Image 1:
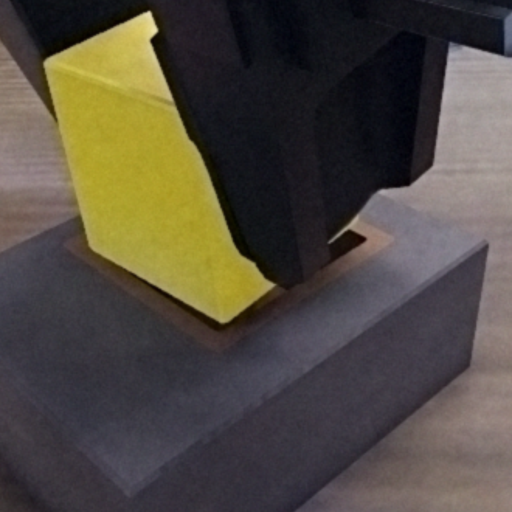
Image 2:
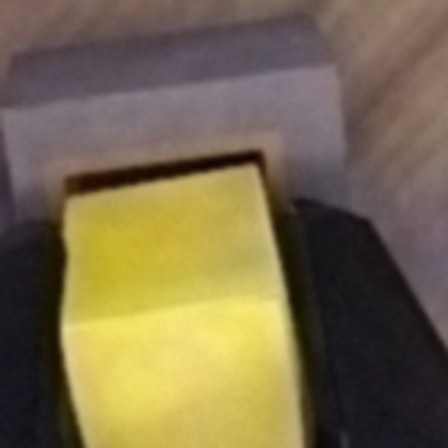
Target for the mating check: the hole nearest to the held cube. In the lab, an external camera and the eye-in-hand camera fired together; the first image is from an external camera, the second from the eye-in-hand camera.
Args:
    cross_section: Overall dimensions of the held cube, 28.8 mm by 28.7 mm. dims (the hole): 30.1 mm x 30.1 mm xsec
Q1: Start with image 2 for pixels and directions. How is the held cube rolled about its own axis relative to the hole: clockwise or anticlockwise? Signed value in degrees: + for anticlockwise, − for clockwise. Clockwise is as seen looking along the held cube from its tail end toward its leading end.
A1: 3
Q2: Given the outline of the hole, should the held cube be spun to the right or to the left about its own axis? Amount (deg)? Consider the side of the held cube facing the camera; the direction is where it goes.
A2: right, 3°
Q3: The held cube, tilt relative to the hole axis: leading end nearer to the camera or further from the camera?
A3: nearer
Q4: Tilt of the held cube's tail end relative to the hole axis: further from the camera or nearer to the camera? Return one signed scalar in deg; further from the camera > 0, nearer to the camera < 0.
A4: 4
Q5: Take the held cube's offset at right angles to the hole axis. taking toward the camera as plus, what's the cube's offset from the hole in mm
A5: -0.7 mm
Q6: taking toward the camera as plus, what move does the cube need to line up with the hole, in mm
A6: +0.7 mm
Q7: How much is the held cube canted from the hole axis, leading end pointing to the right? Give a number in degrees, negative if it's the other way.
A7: 1
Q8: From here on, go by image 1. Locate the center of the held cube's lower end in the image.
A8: (222, 236)
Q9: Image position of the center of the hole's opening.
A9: (225, 241)
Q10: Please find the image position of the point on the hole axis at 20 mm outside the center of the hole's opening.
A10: (218, 119)
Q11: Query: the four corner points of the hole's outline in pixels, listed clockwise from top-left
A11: (85, 243), (230, 171), (369, 238), (218, 333)
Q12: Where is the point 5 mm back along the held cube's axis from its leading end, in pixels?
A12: (218, 208)
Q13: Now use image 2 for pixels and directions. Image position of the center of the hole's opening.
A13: (176, 250)
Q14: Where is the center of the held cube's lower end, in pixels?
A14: (178, 258)
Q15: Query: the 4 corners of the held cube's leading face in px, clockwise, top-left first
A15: (65, 195), (256, 161), (284, 318), (104, 349)
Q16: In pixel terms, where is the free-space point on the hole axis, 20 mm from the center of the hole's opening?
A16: (183, 328)
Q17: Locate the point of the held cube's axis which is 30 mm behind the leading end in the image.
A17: (189, 400)
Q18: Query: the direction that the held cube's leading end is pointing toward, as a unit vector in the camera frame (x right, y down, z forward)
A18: [-0.04, -0.37, 0.93]
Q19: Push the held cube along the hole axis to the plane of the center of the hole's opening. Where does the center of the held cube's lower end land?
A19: (177, 254)
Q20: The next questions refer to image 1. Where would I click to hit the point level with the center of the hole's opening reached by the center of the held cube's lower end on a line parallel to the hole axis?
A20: (222, 243)
